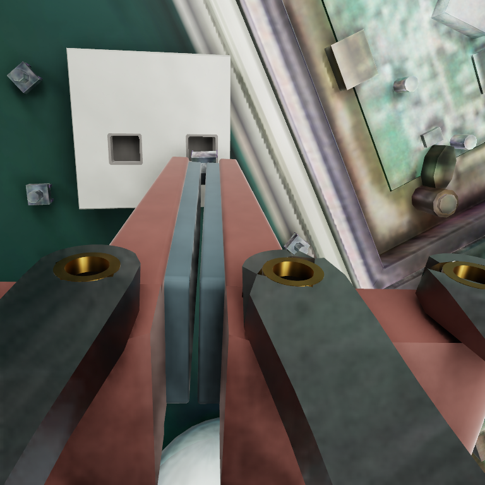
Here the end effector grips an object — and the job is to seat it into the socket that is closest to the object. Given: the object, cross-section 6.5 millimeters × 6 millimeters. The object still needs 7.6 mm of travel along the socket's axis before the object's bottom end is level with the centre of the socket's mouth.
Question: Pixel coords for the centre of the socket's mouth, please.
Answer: (202, 149)
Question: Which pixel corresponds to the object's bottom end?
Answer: (205, 159)
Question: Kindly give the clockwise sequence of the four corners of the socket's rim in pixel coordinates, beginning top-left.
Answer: (188, 136), (215, 136), (215, 162), (188, 162)
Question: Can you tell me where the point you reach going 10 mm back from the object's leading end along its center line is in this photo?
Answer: (203, 177)
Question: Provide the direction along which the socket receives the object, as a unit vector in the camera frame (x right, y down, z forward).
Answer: [-0.19, -0.24, 0.95]
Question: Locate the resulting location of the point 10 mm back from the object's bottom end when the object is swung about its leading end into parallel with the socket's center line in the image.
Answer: (210, 162)
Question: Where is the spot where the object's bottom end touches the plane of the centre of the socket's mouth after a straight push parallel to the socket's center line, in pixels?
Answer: (202, 158)
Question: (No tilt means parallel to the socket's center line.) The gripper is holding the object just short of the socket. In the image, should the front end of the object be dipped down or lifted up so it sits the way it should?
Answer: down
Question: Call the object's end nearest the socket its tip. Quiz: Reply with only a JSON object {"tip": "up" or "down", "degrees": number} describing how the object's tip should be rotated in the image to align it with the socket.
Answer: {"tip": "down", "degrees": 22}
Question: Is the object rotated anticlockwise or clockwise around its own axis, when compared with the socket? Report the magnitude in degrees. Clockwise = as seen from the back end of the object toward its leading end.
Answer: anticlockwise, 4 deg
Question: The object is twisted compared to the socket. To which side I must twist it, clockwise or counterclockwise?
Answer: Clockwise
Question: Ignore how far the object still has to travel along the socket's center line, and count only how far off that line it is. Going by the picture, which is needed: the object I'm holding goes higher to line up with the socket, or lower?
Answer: higher
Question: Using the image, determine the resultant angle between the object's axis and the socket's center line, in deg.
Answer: 24 deg
